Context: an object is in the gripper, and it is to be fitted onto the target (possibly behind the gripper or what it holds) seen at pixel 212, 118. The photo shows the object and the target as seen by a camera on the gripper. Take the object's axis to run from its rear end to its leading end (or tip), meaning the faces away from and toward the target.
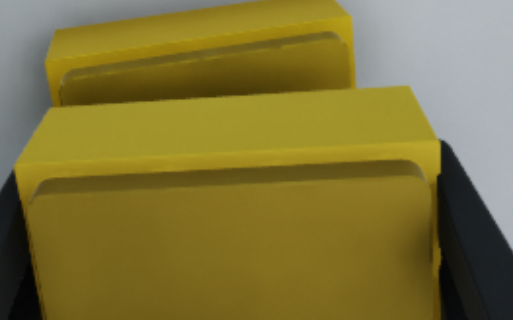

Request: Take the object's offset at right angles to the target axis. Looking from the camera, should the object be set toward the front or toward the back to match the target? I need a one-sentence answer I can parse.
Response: It should be set toward the front.

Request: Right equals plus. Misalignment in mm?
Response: 1 mm

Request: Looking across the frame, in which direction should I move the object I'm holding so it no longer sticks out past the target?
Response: To the left.

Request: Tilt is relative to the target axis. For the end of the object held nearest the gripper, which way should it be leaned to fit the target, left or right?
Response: right

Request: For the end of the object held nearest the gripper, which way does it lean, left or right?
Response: left
